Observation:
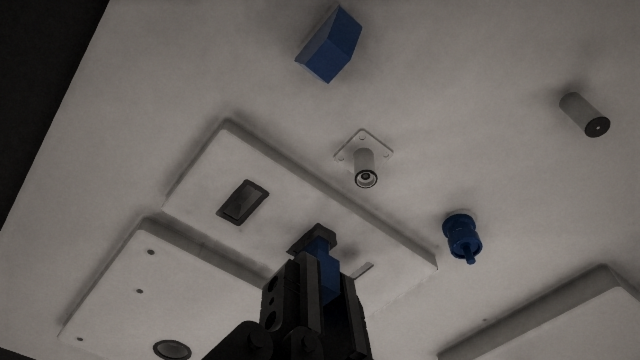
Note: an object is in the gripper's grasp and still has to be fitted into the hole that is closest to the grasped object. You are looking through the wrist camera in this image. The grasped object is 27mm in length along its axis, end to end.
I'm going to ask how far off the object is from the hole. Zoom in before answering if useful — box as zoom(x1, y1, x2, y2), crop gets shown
zoom(260, 200, 360, 300)
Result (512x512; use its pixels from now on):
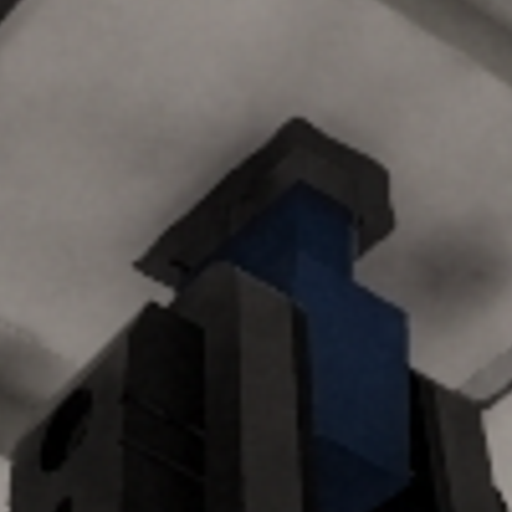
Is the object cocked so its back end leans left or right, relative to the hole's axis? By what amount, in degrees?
0°
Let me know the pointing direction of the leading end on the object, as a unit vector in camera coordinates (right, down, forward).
[0.02, -0.62, 0.79]
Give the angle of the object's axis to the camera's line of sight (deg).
48°
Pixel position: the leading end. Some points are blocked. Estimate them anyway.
(272, 251)
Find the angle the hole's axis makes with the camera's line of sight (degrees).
45°
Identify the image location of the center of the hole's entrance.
(276, 233)
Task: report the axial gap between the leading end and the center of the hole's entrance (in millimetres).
2.3 mm
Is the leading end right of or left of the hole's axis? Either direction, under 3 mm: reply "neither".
neither
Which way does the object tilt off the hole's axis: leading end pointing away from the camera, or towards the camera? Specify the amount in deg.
towards, 2°
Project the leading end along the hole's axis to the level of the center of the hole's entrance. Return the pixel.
(273, 231)
